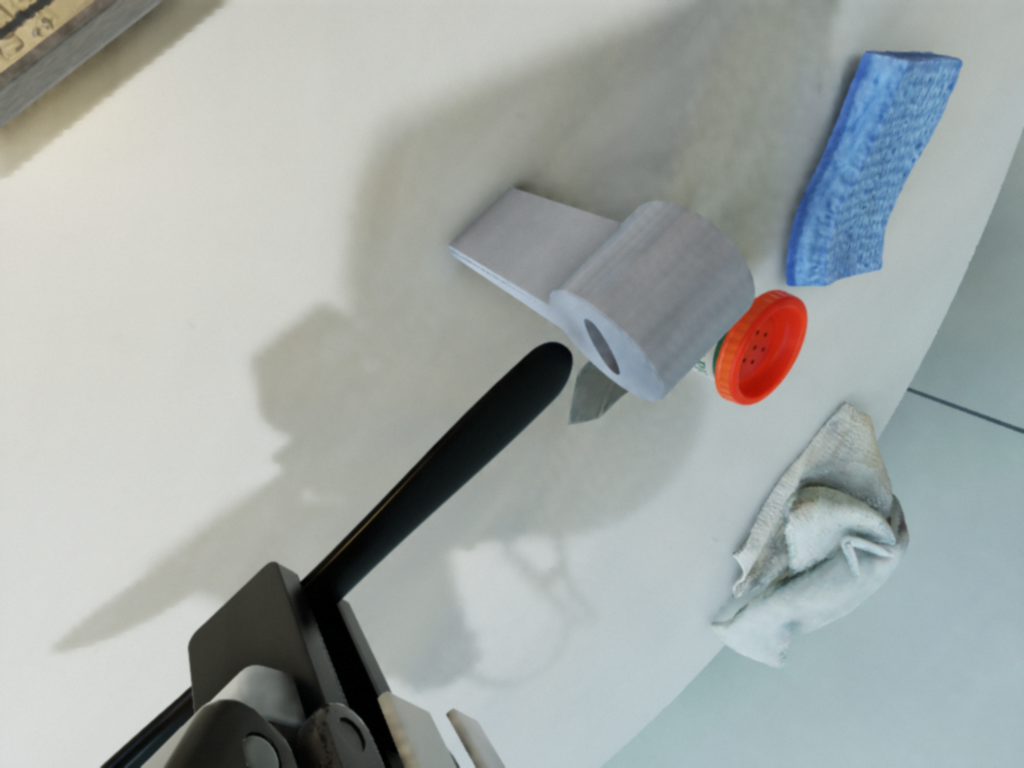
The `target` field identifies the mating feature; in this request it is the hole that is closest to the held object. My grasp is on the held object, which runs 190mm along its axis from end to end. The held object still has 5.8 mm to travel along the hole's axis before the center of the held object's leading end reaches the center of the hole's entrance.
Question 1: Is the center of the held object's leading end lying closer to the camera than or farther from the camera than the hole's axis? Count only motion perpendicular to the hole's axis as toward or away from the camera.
farther

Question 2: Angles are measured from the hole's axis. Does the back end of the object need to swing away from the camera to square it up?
Yes
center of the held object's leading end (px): (569, 352)
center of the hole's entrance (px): (602, 348)
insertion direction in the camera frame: [0.71, -0.70, 0.09]
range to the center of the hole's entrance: 12.0 cm
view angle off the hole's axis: 74°
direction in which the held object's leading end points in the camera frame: [0.71, -0.67, 0.24]
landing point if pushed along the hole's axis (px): (584, 336)
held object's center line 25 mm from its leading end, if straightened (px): (500, 421)
